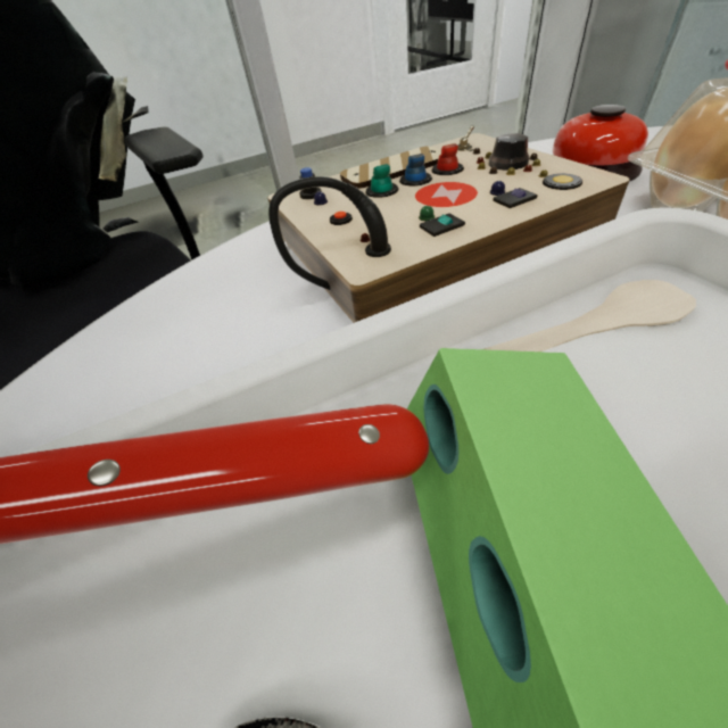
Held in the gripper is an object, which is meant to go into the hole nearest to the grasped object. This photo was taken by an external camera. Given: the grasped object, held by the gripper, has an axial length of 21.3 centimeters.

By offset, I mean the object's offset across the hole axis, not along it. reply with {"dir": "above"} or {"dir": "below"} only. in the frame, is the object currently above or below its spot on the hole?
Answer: {"dir": "below"}
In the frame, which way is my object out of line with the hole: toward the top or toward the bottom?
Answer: bottom
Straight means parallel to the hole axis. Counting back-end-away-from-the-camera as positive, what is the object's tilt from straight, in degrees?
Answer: -5.5 degrees
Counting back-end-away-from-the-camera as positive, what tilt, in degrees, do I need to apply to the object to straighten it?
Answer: 5.5 degrees
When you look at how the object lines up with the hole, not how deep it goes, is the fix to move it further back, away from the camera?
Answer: No
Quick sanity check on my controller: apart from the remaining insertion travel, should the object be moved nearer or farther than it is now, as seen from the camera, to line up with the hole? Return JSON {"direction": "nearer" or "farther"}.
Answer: {"direction": "nearer"}
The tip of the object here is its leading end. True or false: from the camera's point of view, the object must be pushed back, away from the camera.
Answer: False
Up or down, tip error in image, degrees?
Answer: Up 5.9°
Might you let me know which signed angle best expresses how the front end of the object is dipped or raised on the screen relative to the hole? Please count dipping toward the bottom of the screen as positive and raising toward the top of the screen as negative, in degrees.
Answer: -5.9°
